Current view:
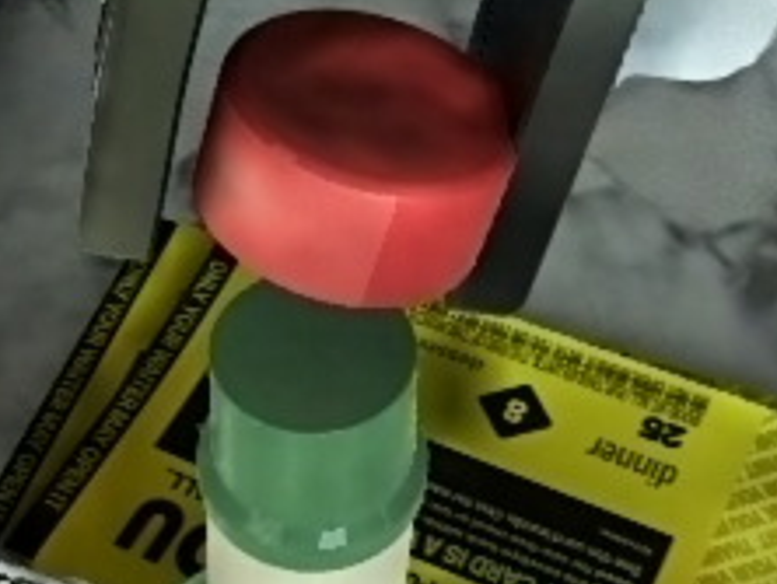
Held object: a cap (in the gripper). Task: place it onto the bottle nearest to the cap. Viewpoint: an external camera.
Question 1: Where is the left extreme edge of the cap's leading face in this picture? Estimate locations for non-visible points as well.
[191, 181]
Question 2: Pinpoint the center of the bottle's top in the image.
[313, 347]
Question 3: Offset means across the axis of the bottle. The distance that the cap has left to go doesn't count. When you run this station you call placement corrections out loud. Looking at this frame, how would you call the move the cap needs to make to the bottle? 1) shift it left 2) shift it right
1
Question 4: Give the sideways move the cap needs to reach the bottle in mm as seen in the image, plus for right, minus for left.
-2.3 mm
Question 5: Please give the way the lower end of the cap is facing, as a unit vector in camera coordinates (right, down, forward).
[-0.21, 0.72, 0.67]
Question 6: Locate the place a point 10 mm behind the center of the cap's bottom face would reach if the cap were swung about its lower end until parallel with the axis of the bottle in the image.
[337, 129]
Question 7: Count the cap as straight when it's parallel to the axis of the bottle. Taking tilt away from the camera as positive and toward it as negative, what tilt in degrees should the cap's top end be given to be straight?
-8°
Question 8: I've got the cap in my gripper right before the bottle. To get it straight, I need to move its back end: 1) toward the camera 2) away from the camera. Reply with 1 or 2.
1
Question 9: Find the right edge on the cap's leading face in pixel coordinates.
[479, 233]
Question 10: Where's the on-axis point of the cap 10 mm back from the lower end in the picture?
[365, 120]
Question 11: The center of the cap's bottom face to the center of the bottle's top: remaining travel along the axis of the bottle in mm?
24.0 mm
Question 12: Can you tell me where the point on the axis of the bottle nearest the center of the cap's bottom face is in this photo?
[310, 184]
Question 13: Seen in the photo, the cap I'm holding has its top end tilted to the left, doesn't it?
No
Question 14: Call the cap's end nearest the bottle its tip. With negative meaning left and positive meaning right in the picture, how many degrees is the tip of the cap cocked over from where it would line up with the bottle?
-14°
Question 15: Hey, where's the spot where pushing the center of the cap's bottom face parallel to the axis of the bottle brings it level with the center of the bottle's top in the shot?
[337, 370]
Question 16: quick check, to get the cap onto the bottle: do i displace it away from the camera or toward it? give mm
away from the camera, 2.9 mm
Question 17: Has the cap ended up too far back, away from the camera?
No
